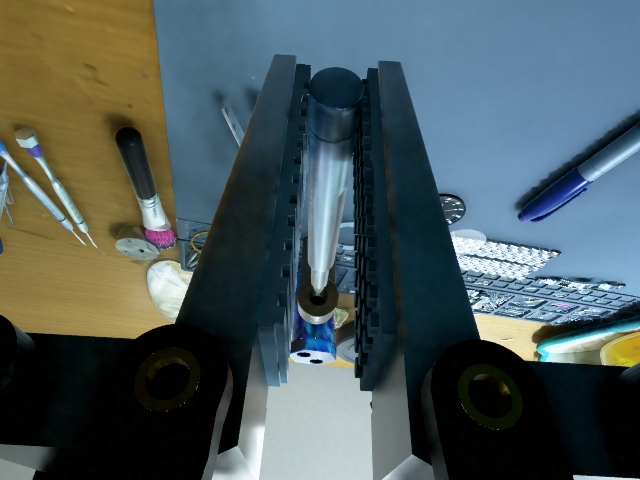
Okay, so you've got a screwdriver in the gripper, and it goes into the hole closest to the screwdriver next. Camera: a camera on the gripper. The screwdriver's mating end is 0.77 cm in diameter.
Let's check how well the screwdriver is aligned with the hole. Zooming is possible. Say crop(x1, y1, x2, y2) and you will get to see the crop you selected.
crop(280, 240, 380, 340)
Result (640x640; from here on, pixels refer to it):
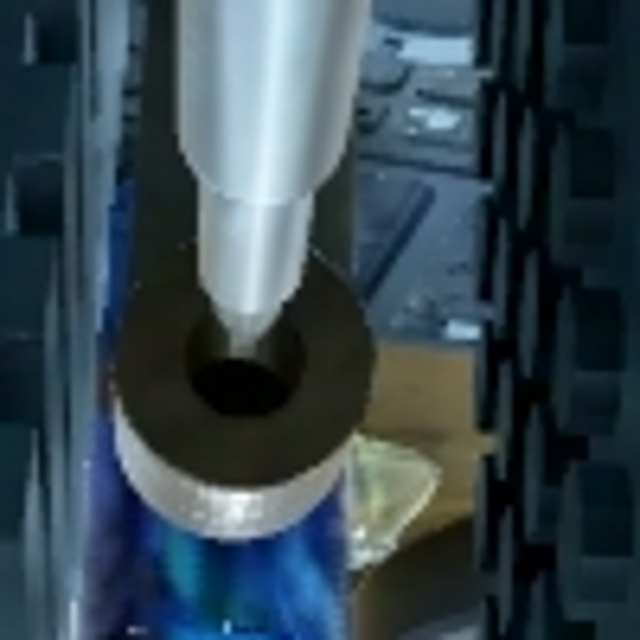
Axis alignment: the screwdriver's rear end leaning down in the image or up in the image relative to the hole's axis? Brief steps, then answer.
Leading end at [244, 335]
50 mm back along its center line: [264, 105]
If it were straight, that would be at [275, 162]
The difference has a component of 57.6 px up in the image
At about 15.43 px/mm, that's 57.6 / 15.43 = 3.7 mm
Its rear end leans asin(3.7 / 50) = 4° that way, so its leading end points down in the image
Answer: Up
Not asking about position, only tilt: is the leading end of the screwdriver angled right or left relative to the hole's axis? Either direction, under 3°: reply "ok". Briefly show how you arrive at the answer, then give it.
Leading end at [244, 335]
50 mm back along its center line: [264, 105]
If it were straight, that would be at [275, 162]
The difference has a component of 11.1 px left
At about 16.07 px/mm, that's 11.1 / 16.07 = 0.7 mm
Its rear end leans asin(0.7 / 50) = 1° that way, so its leading end points right
Answer: ok
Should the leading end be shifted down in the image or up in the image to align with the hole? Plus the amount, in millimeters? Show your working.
Leading end at [244, 335], hole at [244, 358]
Gap along the axis ≈ 15.9 mm
Pushed straight in, it lands at [236, 374]
Its miss has a component of 16.8 px down in the image
Scale that way ≈ 11.54 px/mm
Offset = 16.8 / 11.54 = 1.5 mm
Answer: Up, 1.5 mm
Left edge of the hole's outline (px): [184, 357]
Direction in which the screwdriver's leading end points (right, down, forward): [-0.03, 0.40, 0.91]
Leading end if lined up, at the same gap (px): [252, 317]
